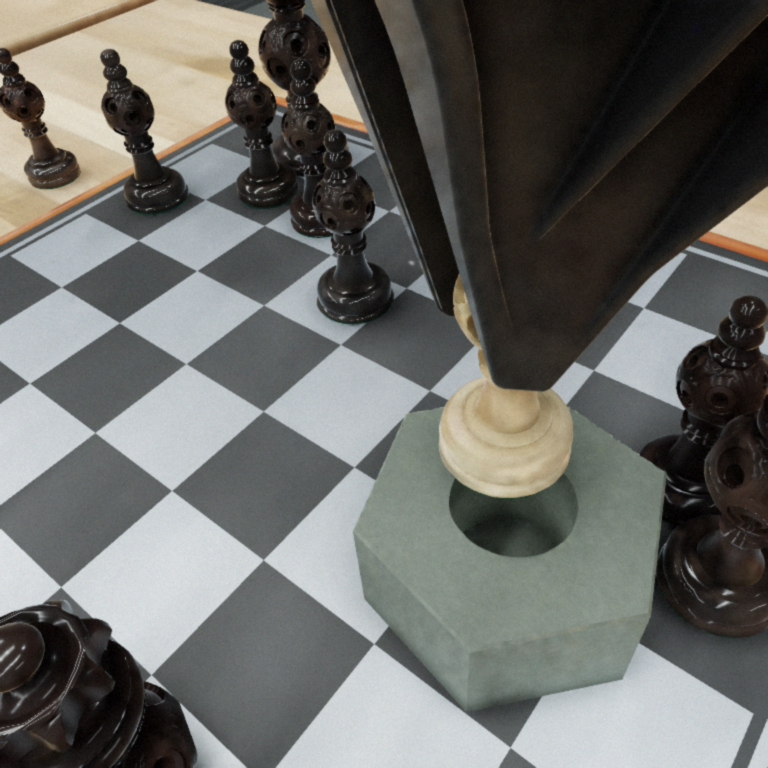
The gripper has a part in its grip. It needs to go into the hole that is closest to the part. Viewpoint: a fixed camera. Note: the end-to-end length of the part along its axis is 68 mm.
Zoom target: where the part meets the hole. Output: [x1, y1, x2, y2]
[390, 320, 690, 620]
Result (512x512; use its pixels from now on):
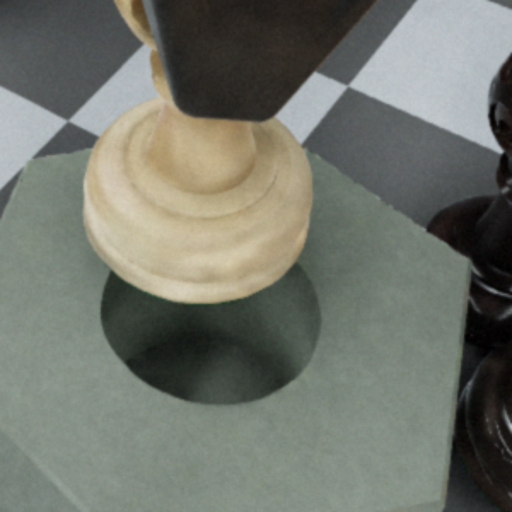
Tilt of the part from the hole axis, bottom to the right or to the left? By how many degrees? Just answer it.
0 deg
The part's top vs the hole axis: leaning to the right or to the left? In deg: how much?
0 deg
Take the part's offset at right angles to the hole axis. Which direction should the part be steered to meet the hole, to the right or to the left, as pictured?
It should be steered to the right.
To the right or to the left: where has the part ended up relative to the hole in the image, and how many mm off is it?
To the left, 3.3 mm
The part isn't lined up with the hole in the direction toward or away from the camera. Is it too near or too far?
Too far
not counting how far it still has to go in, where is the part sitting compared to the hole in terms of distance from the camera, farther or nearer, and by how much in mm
farther, 2.7 mm
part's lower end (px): (193, 216)
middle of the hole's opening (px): (209, 308)
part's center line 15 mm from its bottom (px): (200, 139)
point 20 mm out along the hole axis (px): (220, 215)
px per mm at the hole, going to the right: 7.5
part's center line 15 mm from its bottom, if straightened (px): (200, 138)
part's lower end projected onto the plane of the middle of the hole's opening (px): (187, 289)
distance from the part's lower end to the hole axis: 4.2 mm
